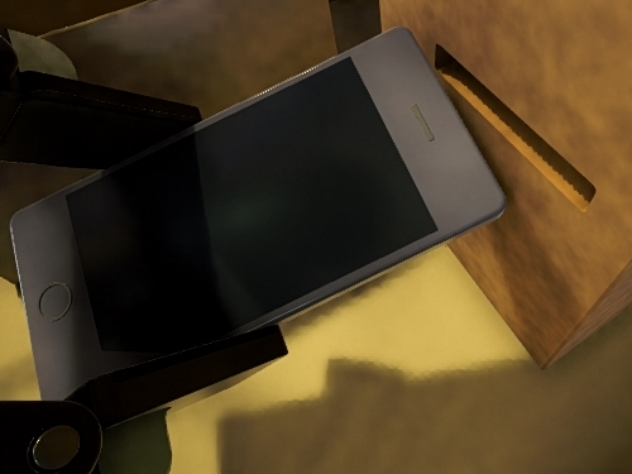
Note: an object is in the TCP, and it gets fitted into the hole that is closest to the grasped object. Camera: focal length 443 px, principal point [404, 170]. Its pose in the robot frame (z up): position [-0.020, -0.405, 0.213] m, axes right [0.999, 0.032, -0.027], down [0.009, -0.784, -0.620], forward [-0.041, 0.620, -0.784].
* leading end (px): [456, 113]
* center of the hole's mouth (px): [501, 117]
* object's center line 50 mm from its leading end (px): [265, 207]
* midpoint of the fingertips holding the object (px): [229, 236]
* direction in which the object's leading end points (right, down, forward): [0.90, -0.44, 0.00]
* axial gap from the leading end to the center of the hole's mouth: 5 mm
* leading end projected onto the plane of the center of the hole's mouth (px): [475, 104]

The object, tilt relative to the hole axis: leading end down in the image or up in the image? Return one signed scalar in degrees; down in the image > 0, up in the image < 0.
-1

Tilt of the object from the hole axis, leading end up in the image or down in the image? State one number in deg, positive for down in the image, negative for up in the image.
-1

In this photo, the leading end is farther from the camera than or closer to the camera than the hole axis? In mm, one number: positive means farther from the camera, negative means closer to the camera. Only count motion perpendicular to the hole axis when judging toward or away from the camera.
8

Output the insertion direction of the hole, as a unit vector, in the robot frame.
[0.84, 0.55, 0.00]

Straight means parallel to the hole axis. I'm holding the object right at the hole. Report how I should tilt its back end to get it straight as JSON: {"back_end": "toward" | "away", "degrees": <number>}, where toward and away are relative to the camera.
{"back_end": "toward", "degrees": 18}

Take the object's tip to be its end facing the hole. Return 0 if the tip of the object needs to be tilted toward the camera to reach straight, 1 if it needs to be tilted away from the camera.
1

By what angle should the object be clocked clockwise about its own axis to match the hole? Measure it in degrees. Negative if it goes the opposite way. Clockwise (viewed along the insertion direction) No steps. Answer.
-17

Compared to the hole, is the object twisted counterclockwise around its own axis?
no

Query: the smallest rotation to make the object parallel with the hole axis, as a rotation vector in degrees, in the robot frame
[-8, 12, 10]
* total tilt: 18°
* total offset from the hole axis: 9 mm
